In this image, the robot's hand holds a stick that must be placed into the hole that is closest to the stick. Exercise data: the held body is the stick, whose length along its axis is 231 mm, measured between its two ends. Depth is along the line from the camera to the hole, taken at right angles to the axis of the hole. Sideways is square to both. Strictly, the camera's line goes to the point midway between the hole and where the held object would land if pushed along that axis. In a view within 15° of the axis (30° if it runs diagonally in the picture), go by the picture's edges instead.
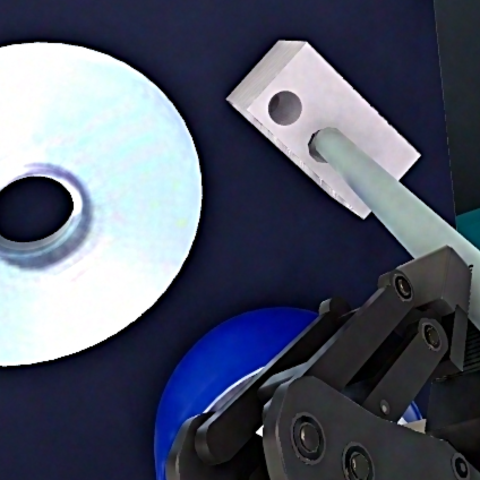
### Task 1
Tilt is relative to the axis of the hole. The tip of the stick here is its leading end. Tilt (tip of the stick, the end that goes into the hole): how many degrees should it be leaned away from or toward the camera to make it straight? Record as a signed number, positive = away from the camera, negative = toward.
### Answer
-2°
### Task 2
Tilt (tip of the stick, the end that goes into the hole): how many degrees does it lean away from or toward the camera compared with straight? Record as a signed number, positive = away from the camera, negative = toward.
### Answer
2°
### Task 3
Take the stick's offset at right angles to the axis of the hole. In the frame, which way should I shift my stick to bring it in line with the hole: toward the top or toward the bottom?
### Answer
bottom
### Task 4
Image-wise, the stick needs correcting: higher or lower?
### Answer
Lower
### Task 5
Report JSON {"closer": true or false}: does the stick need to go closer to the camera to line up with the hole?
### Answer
{"closer": false}
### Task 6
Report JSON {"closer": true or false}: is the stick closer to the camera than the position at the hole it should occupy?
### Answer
{"closer": true}
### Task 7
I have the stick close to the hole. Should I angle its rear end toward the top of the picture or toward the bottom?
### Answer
Top
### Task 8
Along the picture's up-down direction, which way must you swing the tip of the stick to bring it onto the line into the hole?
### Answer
Downward
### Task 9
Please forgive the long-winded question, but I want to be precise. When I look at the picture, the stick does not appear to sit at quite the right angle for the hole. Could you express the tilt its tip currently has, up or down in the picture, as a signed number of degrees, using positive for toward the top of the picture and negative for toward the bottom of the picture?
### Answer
+6°
